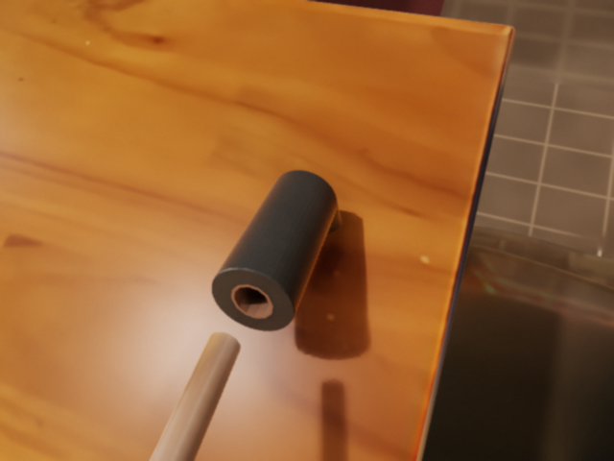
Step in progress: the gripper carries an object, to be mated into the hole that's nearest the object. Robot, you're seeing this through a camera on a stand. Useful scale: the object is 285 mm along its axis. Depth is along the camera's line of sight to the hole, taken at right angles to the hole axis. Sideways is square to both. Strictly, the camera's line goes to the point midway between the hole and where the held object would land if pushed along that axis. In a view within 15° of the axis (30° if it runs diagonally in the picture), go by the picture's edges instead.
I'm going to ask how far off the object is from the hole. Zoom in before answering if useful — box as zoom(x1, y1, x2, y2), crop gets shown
zoom(60, 191, 330, 461)
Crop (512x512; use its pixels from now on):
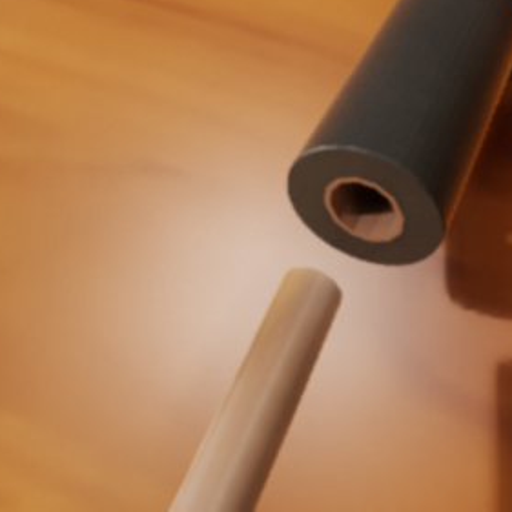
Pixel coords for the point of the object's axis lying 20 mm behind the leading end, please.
(250, 422)
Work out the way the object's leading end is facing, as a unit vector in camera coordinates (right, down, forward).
[0.26, -0.66, 0.71]
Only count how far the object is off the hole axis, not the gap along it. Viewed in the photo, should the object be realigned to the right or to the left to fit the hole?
Right
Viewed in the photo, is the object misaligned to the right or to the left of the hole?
Left
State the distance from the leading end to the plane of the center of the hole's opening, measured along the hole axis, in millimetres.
16.0 mm
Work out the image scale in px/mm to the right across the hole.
6.5
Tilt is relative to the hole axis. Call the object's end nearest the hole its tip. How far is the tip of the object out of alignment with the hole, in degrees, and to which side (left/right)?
3 degrees, left
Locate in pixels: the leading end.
(314, 284)
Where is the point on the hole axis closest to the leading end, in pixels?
(321, 294)
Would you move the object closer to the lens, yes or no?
No
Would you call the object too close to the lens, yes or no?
Yes
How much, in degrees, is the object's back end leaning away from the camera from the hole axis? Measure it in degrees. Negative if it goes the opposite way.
3
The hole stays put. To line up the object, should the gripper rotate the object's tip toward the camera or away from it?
Rotate the tip 3° away from the camera.
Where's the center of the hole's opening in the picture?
(363, 210)
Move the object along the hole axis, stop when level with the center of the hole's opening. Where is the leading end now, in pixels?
(358, 201)
